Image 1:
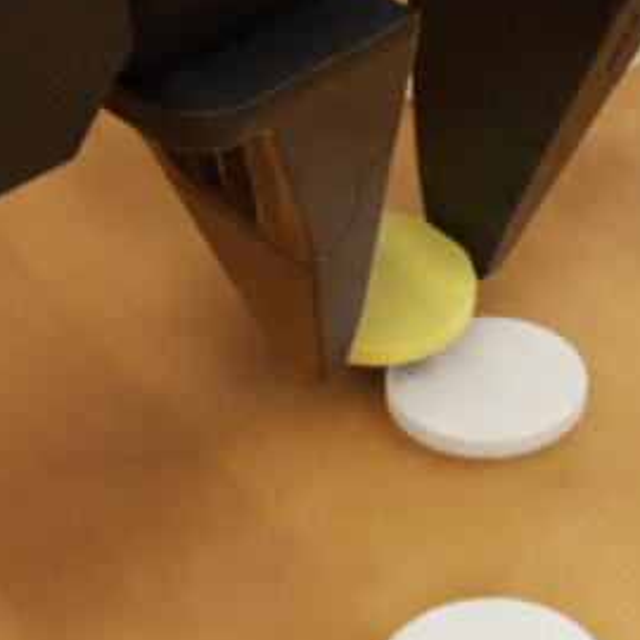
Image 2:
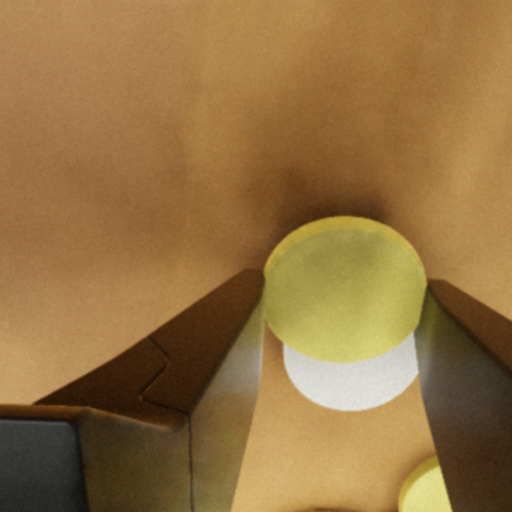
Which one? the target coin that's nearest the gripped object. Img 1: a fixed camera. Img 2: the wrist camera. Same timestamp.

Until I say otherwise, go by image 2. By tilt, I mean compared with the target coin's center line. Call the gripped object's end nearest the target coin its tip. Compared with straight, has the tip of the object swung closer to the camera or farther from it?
closer

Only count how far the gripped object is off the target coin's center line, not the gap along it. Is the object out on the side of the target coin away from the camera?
No

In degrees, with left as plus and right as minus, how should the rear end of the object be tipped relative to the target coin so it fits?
-6°

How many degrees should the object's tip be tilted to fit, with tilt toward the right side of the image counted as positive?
-6°
